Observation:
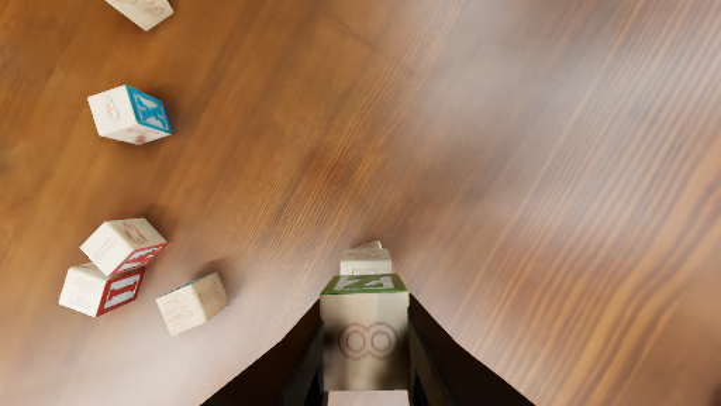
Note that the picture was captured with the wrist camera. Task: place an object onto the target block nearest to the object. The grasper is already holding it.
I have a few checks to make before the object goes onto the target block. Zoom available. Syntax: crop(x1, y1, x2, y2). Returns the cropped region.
crop(260, 200, 440, 380)
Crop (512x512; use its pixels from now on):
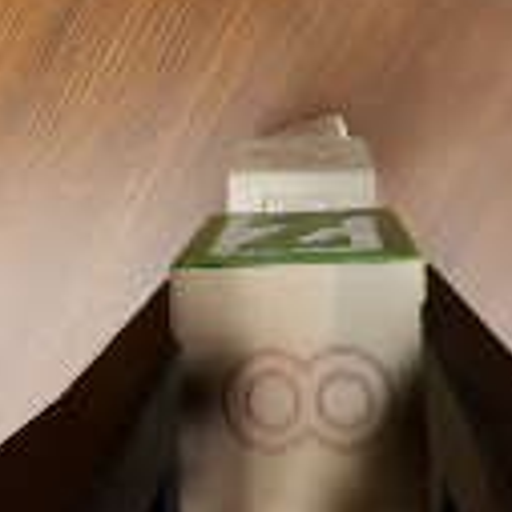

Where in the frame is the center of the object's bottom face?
[305, 305]

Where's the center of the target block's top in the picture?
[303, 242]

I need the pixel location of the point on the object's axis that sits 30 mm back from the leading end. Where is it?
[300, 397]

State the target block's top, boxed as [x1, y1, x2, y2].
[225, 170, 381, 314]

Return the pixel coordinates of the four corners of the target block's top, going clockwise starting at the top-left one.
[225, 171], [378, 170], [381, 314], [228, 314]

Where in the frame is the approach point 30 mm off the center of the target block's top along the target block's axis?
[303, 320]

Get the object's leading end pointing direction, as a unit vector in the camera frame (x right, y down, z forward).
[0.05, 0.12, 0.99]

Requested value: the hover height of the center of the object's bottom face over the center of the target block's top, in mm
26 mm

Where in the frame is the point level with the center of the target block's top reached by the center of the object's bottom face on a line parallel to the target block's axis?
[305, 242]

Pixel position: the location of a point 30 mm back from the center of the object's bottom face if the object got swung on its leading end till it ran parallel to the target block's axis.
[306, 436]

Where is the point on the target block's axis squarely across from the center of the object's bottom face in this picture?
[303, 306]

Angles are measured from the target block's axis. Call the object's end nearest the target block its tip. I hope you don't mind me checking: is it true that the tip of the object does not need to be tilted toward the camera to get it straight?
No

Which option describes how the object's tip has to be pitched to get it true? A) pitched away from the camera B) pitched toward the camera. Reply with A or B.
B

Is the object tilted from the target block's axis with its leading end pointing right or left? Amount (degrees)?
Right, 1°

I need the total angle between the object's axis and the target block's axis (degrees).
8°
